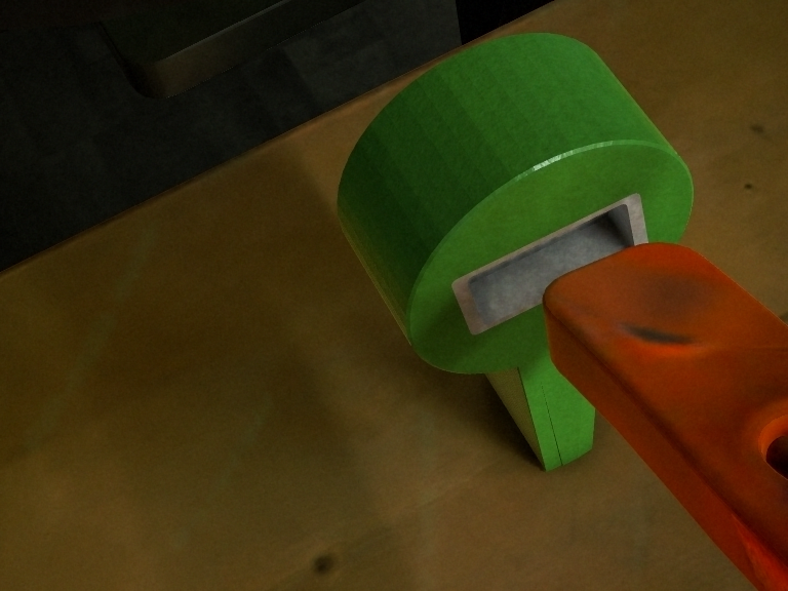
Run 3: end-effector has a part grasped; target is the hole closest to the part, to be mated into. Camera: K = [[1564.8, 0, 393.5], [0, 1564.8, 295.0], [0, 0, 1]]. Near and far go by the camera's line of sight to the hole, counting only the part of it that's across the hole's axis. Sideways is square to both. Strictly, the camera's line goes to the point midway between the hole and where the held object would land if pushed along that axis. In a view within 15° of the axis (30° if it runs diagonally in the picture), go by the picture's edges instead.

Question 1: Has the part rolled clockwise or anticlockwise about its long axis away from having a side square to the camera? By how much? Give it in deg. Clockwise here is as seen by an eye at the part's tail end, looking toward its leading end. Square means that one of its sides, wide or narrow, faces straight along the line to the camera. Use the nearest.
34° clockwise
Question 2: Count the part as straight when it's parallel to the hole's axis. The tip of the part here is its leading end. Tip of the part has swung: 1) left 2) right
1
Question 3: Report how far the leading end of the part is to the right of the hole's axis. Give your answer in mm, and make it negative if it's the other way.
6
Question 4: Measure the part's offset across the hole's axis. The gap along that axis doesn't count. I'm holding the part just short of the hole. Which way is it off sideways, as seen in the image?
Right.
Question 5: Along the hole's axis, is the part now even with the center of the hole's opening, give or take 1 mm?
no
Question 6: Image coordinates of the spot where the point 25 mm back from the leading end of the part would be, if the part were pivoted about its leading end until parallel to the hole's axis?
(663, 374)
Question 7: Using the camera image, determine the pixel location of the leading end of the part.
(601, 286)
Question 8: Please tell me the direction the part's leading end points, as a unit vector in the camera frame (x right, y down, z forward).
[-0.46, -0.54, 0.71]
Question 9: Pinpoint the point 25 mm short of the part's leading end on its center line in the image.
(670, 353)
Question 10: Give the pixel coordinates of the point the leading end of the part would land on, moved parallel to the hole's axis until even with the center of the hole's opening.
(563, 233)
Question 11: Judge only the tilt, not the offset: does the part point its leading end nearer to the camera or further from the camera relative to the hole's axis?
further
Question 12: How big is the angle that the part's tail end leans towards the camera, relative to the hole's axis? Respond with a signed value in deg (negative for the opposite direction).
11
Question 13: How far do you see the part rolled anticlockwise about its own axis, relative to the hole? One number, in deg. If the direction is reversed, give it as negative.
-10
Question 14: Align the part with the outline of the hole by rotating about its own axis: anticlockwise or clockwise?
anticlockwise
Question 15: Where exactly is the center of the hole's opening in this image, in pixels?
(553, 265)
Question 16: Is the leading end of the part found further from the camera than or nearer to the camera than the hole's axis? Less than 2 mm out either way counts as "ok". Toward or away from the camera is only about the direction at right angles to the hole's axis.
nearer
